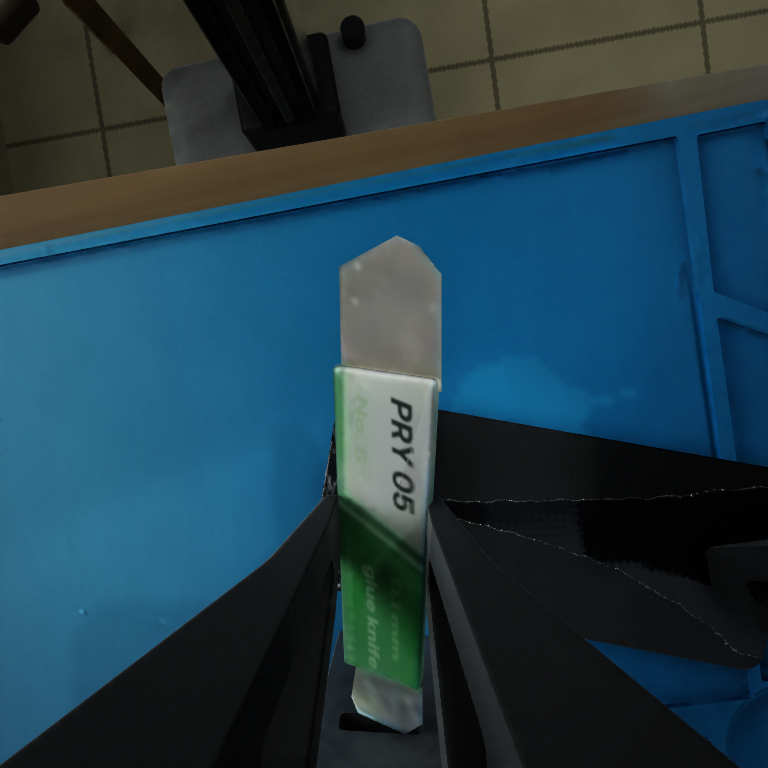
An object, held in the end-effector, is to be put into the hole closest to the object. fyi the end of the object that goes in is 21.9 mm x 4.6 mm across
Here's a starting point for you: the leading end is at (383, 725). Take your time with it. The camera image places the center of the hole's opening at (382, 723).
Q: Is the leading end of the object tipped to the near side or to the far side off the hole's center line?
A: far side

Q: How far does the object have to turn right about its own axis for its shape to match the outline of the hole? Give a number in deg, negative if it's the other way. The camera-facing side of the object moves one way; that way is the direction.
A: 16

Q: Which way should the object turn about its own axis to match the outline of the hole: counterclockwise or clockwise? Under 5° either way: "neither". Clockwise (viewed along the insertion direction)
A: counterclockwise

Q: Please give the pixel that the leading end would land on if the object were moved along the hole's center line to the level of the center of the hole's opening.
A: (383, 728)

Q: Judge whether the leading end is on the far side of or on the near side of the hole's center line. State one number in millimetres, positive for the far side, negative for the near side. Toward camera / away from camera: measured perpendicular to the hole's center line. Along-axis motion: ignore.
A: -1.8

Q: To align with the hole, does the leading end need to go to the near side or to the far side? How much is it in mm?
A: 1.8 mm to the far side

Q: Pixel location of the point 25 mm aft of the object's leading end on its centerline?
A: (385, 653)

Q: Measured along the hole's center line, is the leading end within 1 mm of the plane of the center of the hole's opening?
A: yes

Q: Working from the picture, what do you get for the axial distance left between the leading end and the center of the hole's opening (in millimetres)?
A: 1.0

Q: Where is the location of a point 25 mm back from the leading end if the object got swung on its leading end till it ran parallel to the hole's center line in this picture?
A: (385, 636)

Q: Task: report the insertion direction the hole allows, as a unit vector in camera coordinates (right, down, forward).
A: [-0.02, 1.00, 0.05]

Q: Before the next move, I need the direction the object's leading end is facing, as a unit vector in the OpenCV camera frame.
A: [-0.02, 0.96, 0.30]

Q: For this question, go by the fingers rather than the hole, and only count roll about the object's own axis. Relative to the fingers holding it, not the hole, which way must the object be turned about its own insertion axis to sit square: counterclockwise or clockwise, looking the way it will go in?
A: Counterclockwise

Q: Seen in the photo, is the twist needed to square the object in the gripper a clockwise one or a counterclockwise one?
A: It's a counterclockwise twist.
